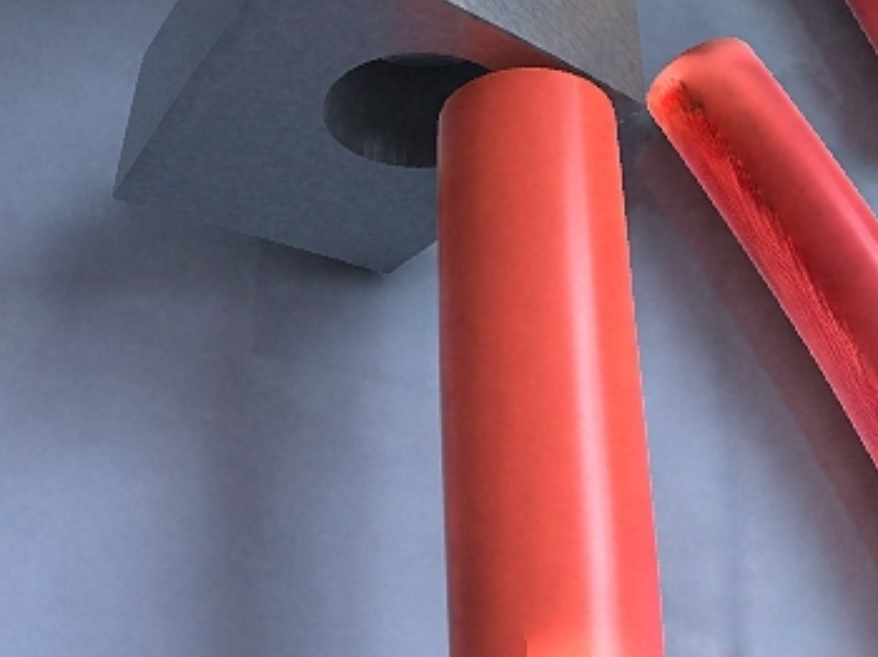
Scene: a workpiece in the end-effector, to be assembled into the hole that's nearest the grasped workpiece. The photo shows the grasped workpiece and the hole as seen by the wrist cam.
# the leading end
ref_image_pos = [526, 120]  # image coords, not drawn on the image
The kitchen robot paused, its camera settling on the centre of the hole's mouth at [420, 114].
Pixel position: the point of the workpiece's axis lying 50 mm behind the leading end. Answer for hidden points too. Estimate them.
[534, 324]
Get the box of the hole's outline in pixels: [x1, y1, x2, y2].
[322, 52, 517, 167]
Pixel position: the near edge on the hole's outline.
[416, 51]
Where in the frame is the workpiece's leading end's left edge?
[438, 120]
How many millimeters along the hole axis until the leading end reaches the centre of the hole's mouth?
3 mm
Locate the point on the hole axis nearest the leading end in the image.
[419, 125]
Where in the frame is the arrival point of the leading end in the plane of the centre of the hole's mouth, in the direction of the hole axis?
[526, 109]
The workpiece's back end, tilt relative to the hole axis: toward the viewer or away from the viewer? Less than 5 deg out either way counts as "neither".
neither
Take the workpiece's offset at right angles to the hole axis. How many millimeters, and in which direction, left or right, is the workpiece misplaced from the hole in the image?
23 mm, right
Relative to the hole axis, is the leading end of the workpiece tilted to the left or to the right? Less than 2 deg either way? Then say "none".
none
